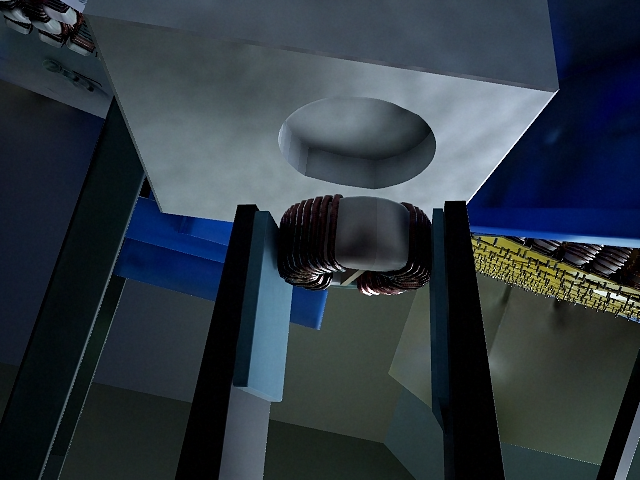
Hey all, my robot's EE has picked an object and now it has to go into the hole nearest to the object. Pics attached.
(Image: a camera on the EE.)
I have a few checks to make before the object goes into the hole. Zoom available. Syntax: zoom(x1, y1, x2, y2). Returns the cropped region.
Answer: zoom(220, 30, 570, 380)
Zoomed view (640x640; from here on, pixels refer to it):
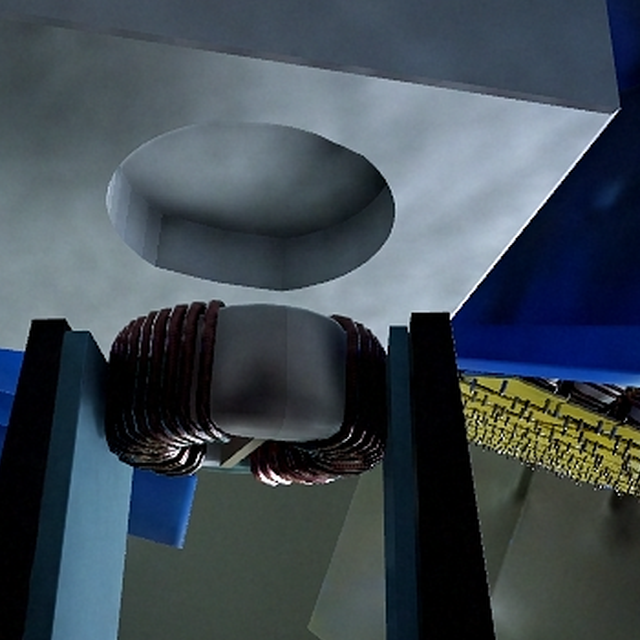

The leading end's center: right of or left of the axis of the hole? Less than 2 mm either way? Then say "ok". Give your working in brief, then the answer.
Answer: Leading end at [247, 340], hole at [248, 218]
Gap along the axis ≈ 20.2 mm
Pushed straight in, it lands at [257, 216]
Its miss has a component of 8.4 px right
Scale that way ≈ 6.92 px/mm
Offset = 8.4 / 6.92 = 1.2 mm
So: ok

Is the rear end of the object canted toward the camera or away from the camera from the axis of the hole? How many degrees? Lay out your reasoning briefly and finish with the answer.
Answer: Leading end at [247, 340]
10 mm back along its center line: [245, 411]
If it were straight, that would be at [242, 408]
The difference has a component of 4.2 px away from the camera
At about 3.02 px/mm, that's 4.2 / 3.02 = 1.4 mm
Its rear end leans asin(1.4 / 10) = 8° that way, so its leading end points toward the camera
So: away, 8 degrees

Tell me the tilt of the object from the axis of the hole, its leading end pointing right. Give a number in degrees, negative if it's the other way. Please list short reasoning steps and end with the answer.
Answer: Leading end at [247, 340]
10 mm back along its center line: [245, 411]
If it were straight, that would be at [242, 408]
The difference has a component of 3.2 px right
At about 7.63 px/mm, that's 3.2 / 7.63 = 0.4 mm
Its rear end leans asin(0.4 / 10) = 2° that way, so its leading end points left
So: -2

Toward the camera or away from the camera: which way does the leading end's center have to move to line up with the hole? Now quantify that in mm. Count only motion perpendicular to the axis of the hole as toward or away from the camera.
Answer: away, 0.4 mm
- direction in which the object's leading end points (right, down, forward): [0.05, -0.96, 0.29]
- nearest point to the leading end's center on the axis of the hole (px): [238, 341]
